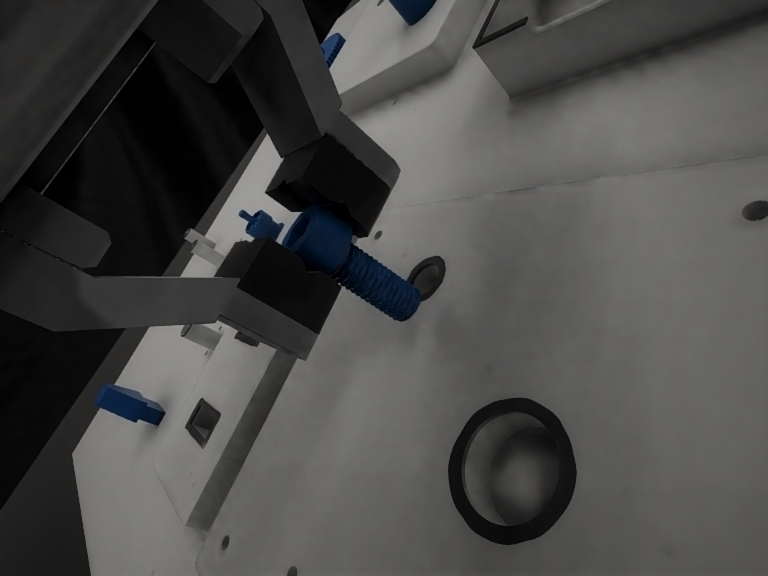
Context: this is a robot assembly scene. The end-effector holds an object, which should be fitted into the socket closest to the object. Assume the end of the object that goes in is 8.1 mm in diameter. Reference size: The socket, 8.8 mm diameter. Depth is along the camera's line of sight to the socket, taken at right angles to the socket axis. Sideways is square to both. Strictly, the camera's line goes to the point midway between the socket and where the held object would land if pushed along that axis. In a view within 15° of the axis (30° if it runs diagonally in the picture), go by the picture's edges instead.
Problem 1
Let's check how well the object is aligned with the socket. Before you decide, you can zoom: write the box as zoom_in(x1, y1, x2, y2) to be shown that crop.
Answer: zoom_in(250, 180, 500, 430)
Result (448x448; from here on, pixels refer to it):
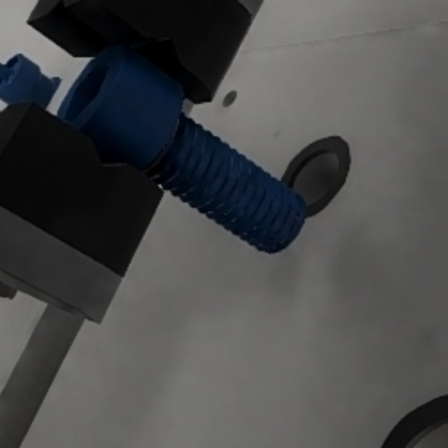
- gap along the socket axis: 8 mm
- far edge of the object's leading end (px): [268, 213]
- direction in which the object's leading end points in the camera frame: [0.73, 0.49, 0.47]
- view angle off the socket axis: 54°
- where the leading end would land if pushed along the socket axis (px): [322, 253]
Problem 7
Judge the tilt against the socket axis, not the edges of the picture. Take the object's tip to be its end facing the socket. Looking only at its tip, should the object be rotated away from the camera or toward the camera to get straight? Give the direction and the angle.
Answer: Away from the camera, 5°
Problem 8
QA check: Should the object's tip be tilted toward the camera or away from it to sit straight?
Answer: The tip should be tilted 5° away from the camera.
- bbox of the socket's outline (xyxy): [287, 149, 338, 206]
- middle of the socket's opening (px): [312, 177]
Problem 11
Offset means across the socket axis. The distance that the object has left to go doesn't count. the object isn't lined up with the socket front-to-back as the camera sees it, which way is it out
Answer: forward, toward the camera
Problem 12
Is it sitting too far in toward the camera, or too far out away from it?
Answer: Too far in toward the camera
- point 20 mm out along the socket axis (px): [206, 95]
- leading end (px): [282, 224]
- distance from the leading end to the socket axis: 13 mm
